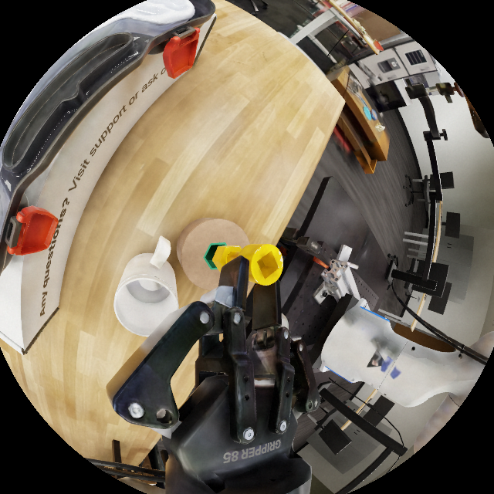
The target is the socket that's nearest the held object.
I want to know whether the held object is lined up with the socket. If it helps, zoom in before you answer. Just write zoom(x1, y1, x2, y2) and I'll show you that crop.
zoom(170, 190, 290, 310)
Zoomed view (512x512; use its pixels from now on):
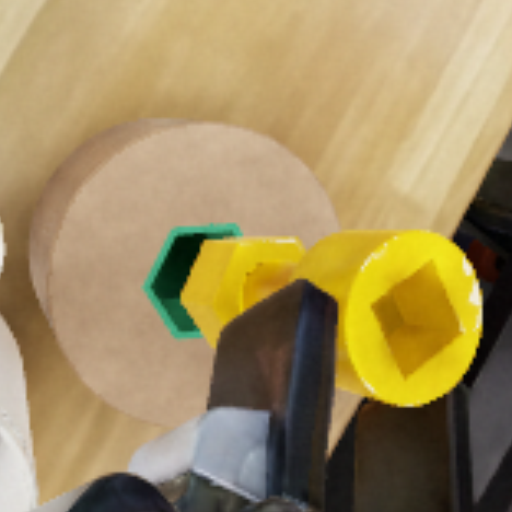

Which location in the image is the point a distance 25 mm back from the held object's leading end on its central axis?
[290, 300]

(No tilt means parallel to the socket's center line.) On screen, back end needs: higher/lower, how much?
Lower, 8°

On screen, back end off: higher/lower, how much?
Higher, 8°

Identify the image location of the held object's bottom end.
[236, 292]

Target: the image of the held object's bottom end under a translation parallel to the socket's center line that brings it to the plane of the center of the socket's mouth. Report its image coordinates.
[202, 269]

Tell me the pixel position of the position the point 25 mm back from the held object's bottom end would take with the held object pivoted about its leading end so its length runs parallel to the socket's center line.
[278, 319]

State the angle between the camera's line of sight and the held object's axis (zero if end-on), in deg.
27

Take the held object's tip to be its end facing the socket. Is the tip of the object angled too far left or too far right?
Too far left

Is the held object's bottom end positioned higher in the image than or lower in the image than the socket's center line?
Higher

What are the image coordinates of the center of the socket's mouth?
[205, 281]
